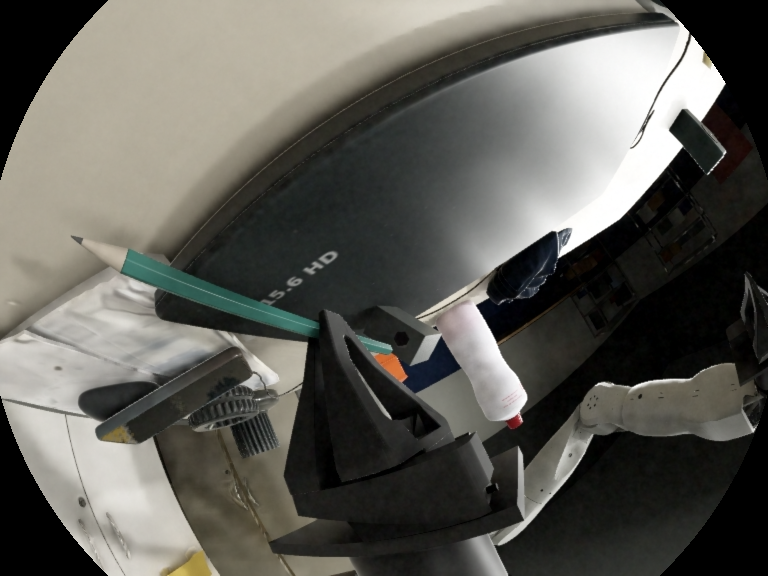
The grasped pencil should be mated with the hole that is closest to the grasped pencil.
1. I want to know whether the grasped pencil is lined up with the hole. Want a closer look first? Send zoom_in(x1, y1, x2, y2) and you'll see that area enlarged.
zoom_in(350, 280, 450, 380)
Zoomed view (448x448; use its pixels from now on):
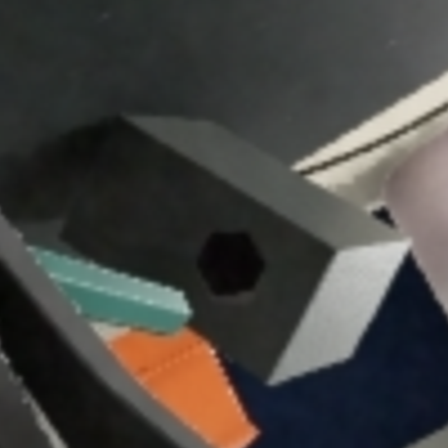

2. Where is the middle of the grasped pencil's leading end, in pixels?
[171, 314]

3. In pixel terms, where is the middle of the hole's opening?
[230, 264]

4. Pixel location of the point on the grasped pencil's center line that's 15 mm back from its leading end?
[123, 302]

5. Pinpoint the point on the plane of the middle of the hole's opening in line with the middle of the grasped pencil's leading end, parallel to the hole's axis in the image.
[242, 300]

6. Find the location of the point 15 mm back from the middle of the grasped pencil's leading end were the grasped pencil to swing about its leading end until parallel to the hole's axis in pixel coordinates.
[117, 324]

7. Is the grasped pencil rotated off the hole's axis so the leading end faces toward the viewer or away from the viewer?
away

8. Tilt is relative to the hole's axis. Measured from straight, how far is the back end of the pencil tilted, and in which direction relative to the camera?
5°, toward the camera

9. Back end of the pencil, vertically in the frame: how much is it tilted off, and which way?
11°, up

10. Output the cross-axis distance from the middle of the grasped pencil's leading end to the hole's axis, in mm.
6 mm
